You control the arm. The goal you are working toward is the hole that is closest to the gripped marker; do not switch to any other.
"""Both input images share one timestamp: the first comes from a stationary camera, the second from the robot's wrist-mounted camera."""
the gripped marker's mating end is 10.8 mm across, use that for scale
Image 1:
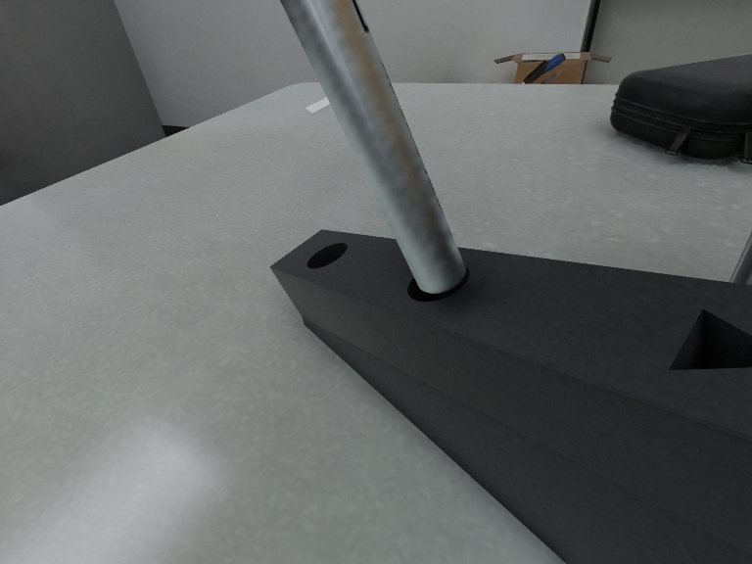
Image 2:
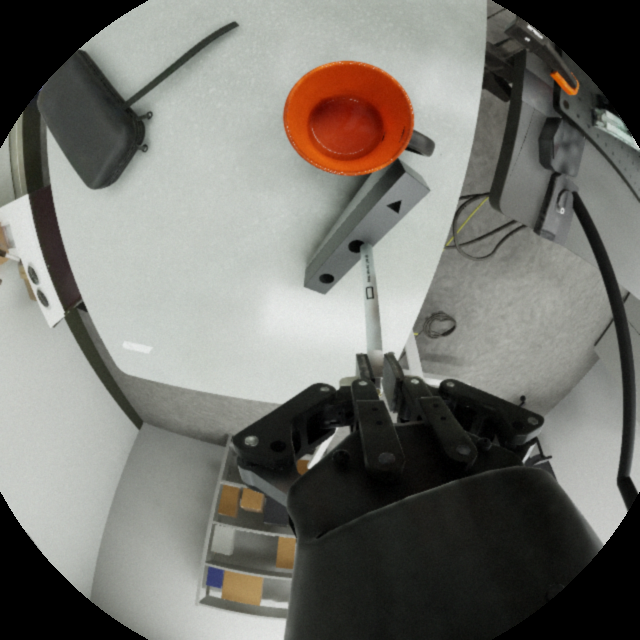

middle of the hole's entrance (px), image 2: [356, 246]
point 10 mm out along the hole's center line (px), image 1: [423, 246]
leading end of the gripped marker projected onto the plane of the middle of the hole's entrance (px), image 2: [365, 243]
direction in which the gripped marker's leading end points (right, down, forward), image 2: [0.04, -0.87, 0.49]
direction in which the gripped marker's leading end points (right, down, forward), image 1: [0.43, 0.78, 0.46]
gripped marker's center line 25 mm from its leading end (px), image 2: [368, 268]
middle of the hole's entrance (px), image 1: [437, 280]
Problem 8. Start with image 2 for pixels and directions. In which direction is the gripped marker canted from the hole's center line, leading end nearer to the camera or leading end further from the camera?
nearer
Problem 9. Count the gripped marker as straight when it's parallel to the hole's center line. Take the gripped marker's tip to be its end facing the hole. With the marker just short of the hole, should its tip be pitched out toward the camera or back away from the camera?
Back away from the camera
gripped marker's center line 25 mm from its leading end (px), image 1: [397, 176]
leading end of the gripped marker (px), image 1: [443, 280]
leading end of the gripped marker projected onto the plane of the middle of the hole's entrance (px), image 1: [450, 297]
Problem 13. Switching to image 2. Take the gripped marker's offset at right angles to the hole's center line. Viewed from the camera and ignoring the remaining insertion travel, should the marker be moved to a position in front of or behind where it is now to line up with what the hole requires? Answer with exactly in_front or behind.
behind
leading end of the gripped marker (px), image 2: [365, 247]
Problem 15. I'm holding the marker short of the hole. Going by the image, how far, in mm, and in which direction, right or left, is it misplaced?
8 mm, right
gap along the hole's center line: 5 mm
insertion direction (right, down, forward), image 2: [0.04, -0.85, 0.52]
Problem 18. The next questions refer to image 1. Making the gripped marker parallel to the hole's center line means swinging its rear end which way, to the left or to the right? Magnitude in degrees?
2.0° right
